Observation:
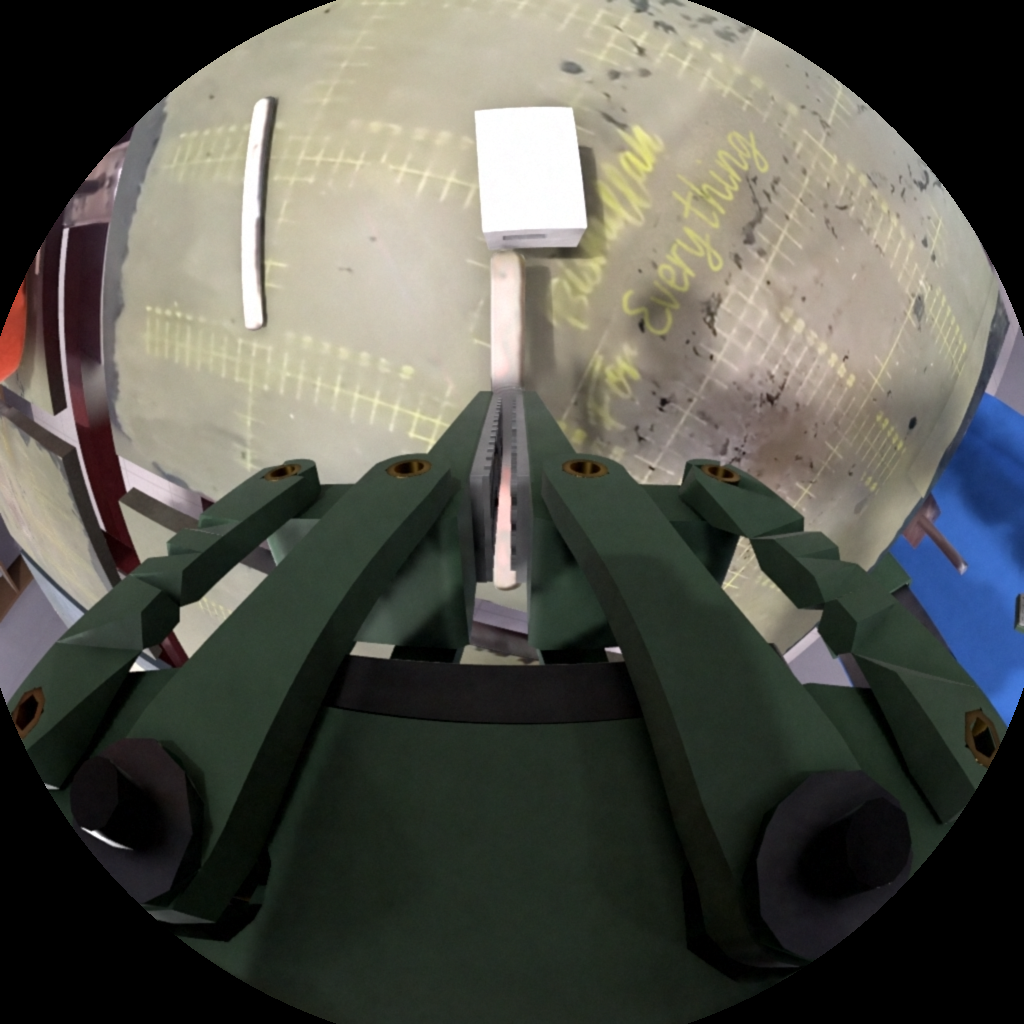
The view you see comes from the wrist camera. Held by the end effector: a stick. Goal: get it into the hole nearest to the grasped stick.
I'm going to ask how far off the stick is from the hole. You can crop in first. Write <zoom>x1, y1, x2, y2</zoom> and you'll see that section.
<zoom>450, 210, 610, 370</zoom>
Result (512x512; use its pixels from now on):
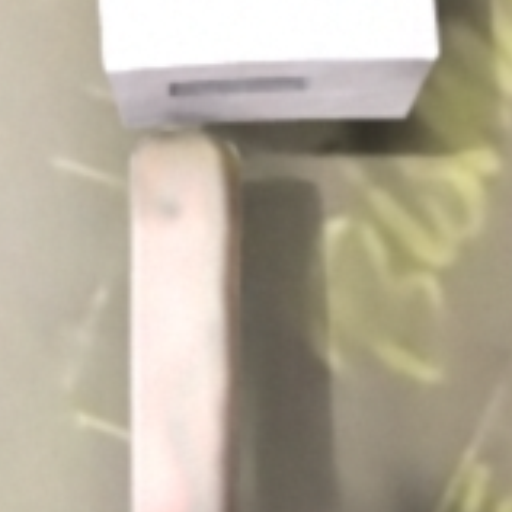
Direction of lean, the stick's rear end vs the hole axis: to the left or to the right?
Left
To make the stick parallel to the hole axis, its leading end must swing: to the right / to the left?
Left
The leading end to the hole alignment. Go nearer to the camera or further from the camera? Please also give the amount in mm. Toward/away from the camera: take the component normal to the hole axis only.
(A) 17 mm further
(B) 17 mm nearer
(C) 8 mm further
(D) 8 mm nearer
D
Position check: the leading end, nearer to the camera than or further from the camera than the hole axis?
Further
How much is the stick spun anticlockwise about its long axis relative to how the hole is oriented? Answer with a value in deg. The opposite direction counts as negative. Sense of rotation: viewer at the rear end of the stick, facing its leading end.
-10
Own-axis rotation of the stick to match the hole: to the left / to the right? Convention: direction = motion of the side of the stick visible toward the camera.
Left
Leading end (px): (186, 130)
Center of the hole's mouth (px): (240, 86)
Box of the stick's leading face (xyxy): [138, 126, 233, 135]
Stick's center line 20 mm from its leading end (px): (185, 313)
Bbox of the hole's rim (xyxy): [166, 76, 313, 97]
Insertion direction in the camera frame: [-0.06, -0.92, -0.40]
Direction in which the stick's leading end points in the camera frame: [0.00, -0.92, -0.40]
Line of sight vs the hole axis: 71 degrees
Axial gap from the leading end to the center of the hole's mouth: 2 mm
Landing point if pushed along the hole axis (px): (184, 111)
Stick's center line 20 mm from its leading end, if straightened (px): (198, 313)
